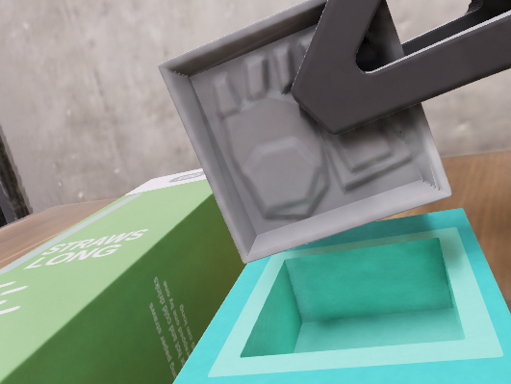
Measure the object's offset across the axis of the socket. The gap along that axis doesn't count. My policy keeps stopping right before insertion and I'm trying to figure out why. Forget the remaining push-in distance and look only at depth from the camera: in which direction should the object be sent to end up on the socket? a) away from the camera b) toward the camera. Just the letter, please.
b

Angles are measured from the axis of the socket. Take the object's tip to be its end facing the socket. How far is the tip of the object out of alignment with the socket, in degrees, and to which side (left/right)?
7 degrees, right

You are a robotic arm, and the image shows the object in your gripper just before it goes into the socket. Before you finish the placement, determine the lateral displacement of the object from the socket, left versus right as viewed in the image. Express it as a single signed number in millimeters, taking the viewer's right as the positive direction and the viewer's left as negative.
+3.1 mm

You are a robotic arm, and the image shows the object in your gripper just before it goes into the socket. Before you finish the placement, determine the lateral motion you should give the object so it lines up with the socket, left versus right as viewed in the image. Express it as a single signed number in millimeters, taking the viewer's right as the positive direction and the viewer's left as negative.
-3.1 mm
